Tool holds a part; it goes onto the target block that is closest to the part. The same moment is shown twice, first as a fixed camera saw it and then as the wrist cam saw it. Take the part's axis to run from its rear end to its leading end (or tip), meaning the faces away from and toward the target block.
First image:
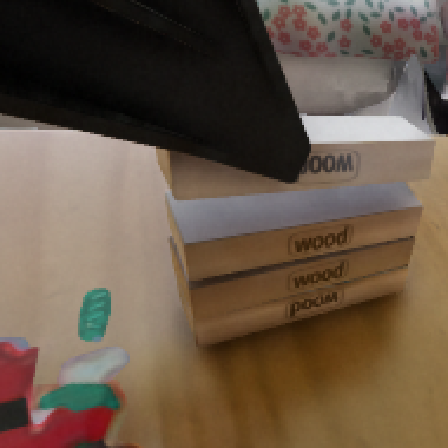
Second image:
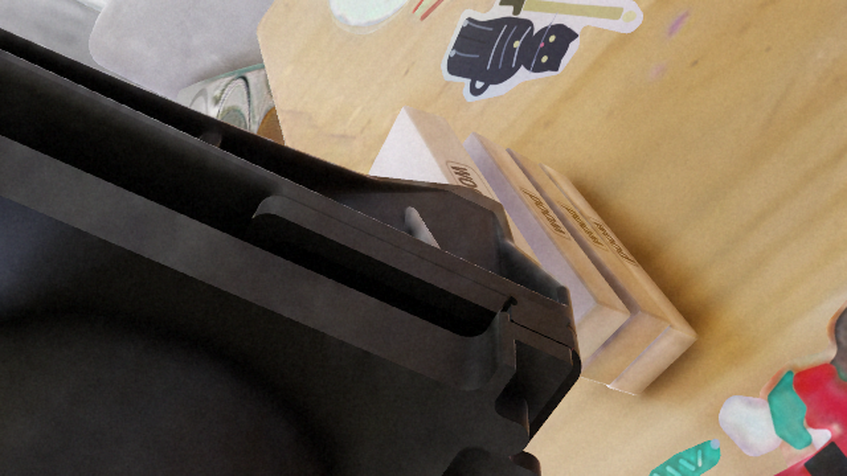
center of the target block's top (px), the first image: [308, 199]
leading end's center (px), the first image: [309, 172]
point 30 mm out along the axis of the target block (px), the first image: [314, 116]
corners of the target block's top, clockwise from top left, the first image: [161, 190], [394, 167], [426, 206], [182, 246]
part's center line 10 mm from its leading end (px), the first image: [309, 142]
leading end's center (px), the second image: [472, 228]
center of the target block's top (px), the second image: [498, 237]
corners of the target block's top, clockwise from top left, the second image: [472, 127], [600, 301], [530, 372], [422, 190]
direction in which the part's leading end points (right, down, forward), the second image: [0.84, 0.17, 0.52]
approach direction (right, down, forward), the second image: [0.72, 0.29, 0.63]
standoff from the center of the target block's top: 10 mm
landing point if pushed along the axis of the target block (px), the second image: [498, 239]
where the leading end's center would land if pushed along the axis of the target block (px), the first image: [307, 198]
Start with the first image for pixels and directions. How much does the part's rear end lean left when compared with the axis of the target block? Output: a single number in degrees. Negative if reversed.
2
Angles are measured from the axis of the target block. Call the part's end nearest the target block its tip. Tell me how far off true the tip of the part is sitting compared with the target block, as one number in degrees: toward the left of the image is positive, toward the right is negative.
-2°
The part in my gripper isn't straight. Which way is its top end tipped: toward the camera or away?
Away from the camera.
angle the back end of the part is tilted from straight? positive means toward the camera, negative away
-11°
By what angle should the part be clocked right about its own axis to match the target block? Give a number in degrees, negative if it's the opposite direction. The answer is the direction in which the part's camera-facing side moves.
0
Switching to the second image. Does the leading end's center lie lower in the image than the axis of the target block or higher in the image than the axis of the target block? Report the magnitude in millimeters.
lower, 1 mm
